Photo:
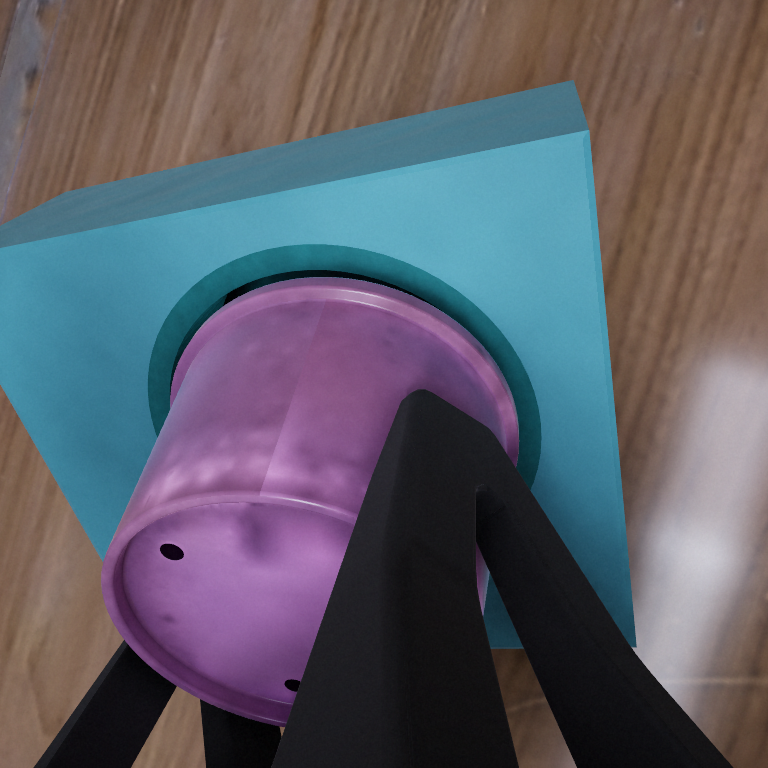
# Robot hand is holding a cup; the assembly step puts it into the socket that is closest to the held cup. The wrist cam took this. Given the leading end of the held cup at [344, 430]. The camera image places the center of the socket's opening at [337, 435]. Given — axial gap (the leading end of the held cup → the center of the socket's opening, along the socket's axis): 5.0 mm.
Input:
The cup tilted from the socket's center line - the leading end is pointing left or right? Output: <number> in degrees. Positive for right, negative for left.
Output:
-4
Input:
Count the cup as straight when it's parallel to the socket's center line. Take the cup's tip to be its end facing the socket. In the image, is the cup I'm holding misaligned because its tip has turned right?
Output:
No
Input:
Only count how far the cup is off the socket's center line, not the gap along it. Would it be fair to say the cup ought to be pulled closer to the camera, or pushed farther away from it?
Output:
pushed
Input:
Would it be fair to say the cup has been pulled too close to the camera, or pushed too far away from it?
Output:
pulled
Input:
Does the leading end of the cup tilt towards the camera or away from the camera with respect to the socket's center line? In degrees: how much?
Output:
3° towards
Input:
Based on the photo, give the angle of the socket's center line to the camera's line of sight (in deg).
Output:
38
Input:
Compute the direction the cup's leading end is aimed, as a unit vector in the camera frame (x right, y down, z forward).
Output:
[0.14, -0.58, 0.80]
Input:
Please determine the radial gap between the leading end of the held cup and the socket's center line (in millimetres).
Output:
5.5
